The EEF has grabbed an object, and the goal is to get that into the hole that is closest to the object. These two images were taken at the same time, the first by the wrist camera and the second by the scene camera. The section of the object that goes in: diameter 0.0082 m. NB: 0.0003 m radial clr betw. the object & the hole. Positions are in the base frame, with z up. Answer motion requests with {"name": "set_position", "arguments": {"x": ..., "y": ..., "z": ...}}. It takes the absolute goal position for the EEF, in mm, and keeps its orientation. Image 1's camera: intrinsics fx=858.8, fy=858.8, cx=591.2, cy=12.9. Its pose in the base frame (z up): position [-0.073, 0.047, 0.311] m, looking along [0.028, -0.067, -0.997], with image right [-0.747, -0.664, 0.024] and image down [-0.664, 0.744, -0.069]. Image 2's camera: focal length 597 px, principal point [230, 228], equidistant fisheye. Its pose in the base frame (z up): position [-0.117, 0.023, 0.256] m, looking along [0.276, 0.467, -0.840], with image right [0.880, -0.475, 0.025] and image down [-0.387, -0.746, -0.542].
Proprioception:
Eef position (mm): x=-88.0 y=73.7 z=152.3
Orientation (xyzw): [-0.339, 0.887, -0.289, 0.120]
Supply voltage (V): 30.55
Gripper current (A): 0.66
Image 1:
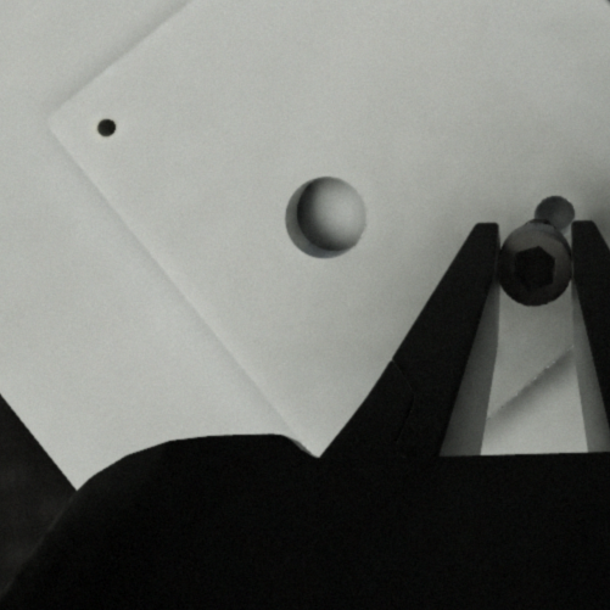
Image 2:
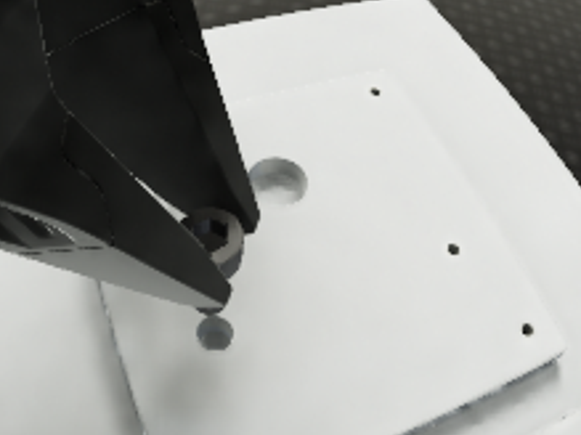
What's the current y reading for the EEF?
73.7 mm

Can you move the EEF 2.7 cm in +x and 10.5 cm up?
{"name": "set_position", "arguments": {"x": -61.0, "y": 73.7, "z": 257.3}}
